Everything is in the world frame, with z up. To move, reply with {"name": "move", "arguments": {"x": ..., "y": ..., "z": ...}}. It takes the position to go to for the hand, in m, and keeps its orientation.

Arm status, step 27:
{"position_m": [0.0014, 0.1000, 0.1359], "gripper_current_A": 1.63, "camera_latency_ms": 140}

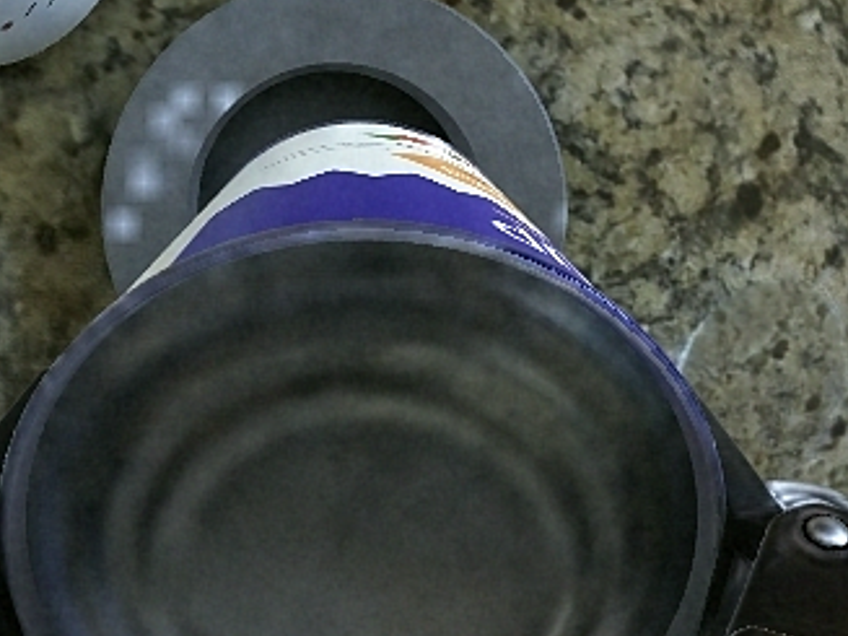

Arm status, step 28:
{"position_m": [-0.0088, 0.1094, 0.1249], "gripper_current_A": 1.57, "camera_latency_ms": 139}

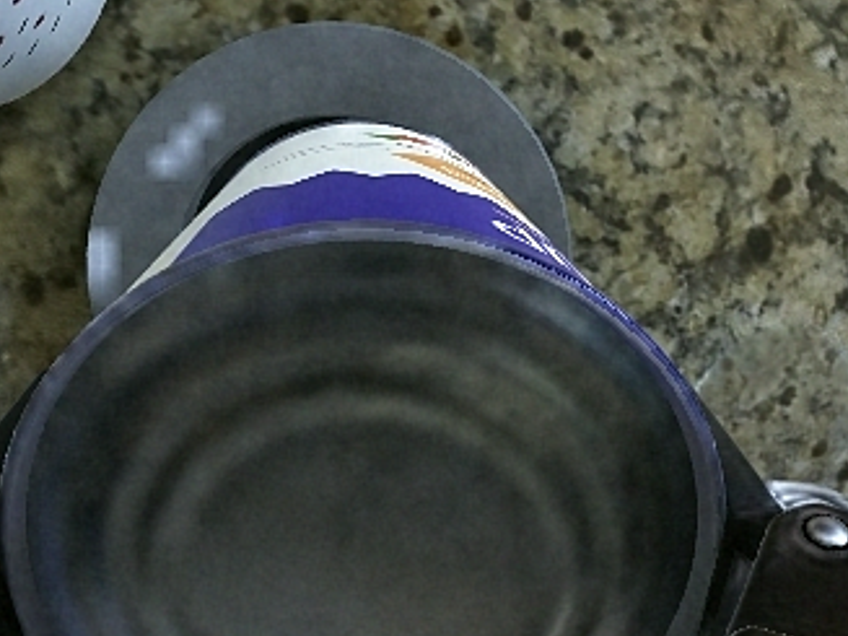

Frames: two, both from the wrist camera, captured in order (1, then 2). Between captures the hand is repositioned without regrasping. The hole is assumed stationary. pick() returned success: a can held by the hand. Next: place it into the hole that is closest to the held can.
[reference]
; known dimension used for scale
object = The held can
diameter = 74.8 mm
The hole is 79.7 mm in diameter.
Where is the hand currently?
[-0.0088, 0.1094, 0.1249]
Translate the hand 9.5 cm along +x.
{"name": "move", "arguments": {"x": 0.0862, "y": 0.1094, "z": 0.1249}}
